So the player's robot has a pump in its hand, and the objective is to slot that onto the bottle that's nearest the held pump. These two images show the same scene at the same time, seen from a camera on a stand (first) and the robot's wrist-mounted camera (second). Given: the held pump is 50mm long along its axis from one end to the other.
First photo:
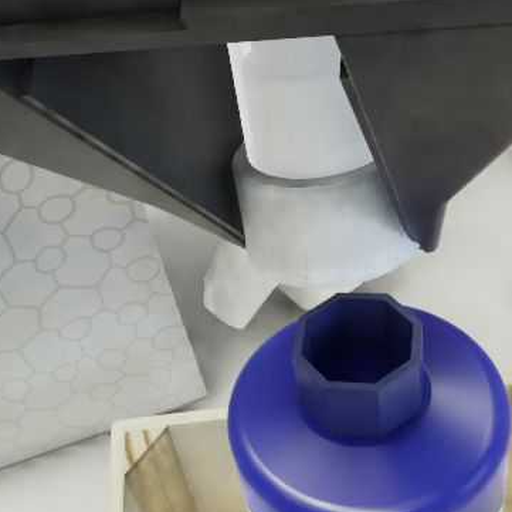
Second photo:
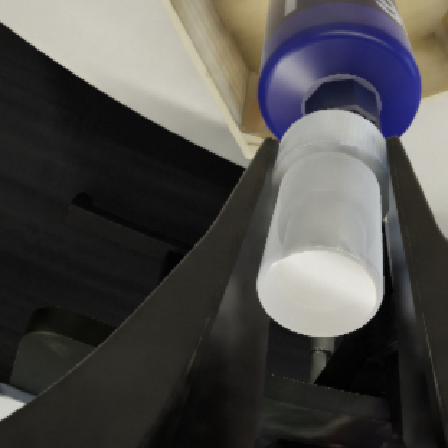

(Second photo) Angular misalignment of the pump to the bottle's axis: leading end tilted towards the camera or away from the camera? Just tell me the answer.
away

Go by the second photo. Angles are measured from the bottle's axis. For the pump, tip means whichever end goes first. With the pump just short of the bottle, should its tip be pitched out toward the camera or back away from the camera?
Out toward the camera

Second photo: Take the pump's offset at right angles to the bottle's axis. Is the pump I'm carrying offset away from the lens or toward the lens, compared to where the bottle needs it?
It's offset toward the lens.

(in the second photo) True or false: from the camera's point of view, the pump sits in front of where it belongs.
True

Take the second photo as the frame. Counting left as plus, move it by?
-3.3 mm

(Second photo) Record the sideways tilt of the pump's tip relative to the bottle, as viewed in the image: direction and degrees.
Right, 4°

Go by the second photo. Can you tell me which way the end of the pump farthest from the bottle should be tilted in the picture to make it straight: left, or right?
Right
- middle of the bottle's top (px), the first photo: [356, 339]
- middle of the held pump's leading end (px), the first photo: [334, 239]
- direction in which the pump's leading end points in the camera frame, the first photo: [0.21, 0.81, 0.55]
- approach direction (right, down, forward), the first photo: [0.20, 0.65, 0.73]
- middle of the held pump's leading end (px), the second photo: [333, 161]
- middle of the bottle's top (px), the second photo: [344, 137]
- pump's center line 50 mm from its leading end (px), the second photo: [319, 294]
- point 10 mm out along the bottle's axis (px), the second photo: [346, 160]
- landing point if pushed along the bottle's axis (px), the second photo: [330, 120]
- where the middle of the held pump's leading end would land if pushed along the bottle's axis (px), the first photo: [342, 310]

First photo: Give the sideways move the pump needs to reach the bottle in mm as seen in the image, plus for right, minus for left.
+1.9 mm

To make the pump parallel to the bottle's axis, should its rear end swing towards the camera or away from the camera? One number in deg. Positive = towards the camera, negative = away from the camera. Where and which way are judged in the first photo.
13

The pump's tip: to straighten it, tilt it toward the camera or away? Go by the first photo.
Away, by 13°.
